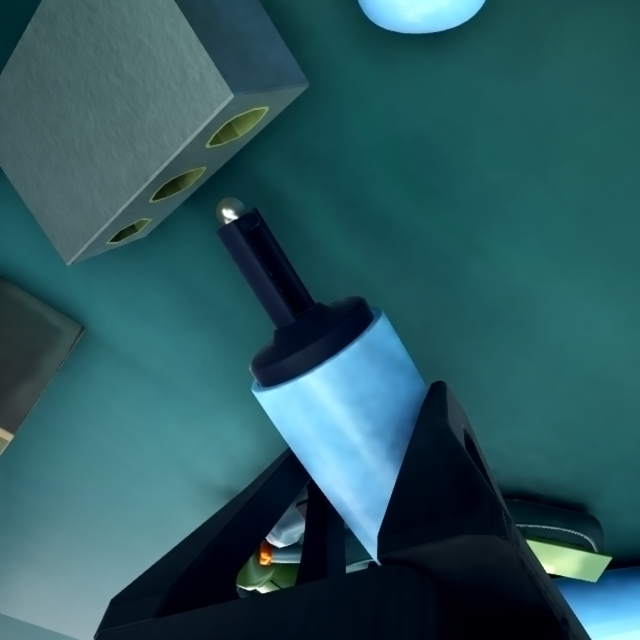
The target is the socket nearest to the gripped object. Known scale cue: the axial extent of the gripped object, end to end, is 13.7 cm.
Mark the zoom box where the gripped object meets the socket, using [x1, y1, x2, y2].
[110, 120, 350, 360]
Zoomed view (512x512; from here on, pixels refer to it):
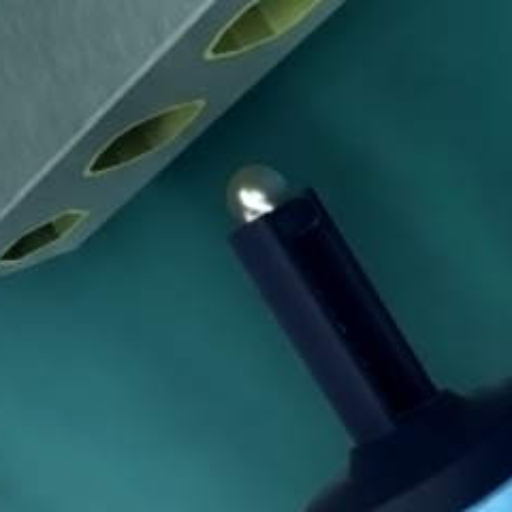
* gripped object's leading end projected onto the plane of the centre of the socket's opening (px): (201, 107)
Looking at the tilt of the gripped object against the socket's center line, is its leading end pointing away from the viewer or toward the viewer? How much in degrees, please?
toward, 6 deg
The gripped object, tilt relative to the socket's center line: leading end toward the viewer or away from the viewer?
toward
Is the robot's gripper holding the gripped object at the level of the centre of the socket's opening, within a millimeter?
no
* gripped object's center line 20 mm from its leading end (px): (332, 315)
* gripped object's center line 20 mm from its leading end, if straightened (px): (334, 314)
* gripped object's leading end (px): (241, 169)
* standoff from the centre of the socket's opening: 0.0083 m
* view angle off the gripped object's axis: 86 deg
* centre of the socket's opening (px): (144, 138)
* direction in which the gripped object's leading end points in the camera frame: [-0.52, -0.84, -0.19]
